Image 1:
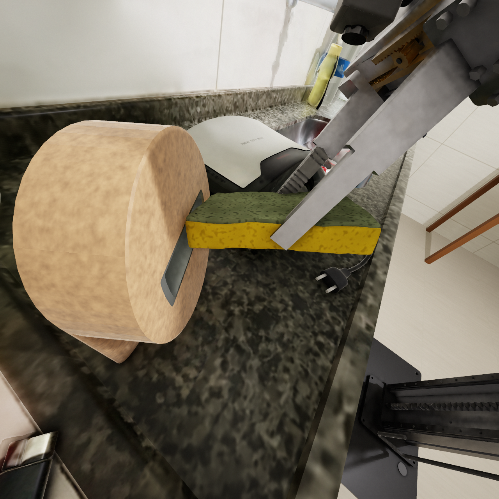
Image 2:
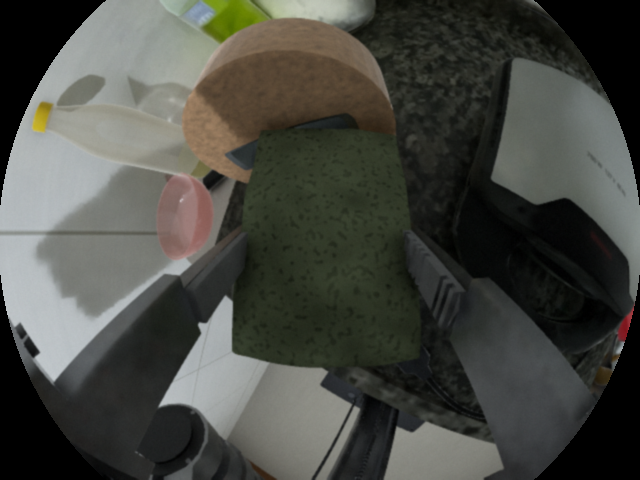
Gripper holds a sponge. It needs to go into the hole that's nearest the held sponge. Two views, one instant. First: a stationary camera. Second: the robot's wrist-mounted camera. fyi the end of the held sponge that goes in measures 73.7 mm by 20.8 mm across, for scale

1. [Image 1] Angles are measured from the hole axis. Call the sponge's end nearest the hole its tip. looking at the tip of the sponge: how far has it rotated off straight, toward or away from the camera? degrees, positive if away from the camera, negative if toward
+2.9°
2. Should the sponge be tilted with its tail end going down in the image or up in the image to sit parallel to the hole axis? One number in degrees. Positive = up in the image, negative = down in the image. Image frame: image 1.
-2.8
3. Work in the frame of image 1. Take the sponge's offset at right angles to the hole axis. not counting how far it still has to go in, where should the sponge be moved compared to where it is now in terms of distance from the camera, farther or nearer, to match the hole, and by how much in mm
nearer, 18.4 mm
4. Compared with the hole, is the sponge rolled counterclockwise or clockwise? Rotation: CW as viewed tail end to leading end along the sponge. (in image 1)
Clockwise
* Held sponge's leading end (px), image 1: (203, 214)
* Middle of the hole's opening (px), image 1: (188, 238)
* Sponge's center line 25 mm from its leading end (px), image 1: (236, 215)
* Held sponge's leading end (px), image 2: (327, 138)
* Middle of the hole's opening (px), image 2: (287, 144)
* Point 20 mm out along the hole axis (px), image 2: (284, 172)
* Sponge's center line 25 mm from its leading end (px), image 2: (327, 175)
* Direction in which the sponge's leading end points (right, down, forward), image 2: [0.02, -0.96, 0.28]
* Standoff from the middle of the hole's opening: 3.9 mm
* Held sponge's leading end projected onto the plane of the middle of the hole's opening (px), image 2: (327, 133)
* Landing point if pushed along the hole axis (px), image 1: (198, 213)
